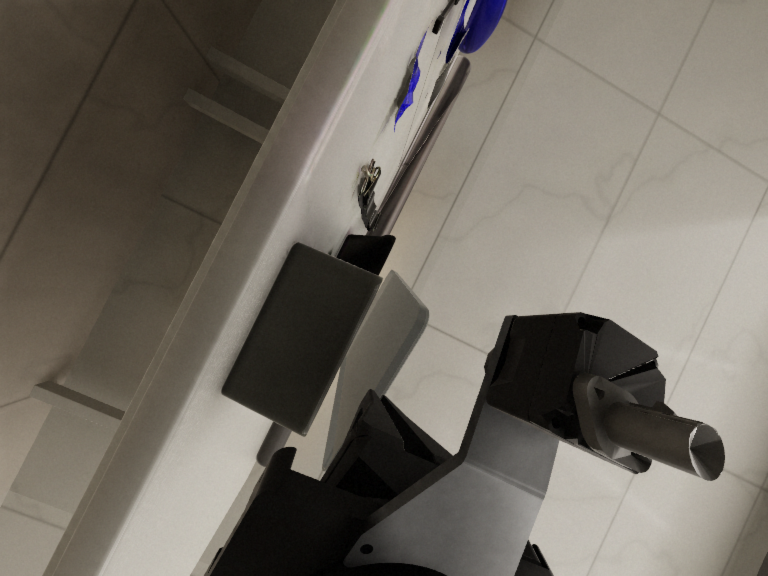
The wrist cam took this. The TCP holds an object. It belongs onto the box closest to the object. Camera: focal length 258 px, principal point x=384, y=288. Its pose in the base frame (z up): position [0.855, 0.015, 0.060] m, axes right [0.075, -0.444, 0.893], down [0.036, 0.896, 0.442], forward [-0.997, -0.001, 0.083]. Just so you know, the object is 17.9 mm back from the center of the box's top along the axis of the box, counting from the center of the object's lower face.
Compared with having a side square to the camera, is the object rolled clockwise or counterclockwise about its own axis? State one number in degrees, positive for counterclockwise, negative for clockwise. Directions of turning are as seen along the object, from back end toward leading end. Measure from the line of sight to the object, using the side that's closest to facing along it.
20
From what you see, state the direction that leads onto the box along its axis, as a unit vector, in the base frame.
[0.00, 0.00, -1.00]
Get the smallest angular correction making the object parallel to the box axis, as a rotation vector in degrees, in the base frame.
[2, 5, 0]
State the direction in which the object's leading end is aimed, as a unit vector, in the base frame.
[0.08, -0.04, -1.00]
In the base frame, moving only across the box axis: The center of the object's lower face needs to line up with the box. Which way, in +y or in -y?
+y
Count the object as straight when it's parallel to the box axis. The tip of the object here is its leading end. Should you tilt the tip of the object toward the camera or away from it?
away
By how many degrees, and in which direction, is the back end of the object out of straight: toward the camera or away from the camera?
5°, away from the camera
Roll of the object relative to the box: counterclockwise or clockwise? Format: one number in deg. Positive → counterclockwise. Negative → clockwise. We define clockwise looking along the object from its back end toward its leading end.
9
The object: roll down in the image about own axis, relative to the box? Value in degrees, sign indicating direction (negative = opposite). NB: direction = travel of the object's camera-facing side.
9
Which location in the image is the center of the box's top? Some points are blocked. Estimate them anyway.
x=350, y=333
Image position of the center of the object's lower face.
x=367, y=339
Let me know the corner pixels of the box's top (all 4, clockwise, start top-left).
x=374, y=277, x=384, y=277, x=301, y=445, x=333, y=360
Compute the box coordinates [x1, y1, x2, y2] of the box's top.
[301, 277, 384, 445]
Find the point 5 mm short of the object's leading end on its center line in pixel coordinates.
x=371, y=341
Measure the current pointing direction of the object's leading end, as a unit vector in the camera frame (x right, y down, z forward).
[-0.87, -0.47, -0.16]
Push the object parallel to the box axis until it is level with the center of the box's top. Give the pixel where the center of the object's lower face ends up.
x=351, y=332
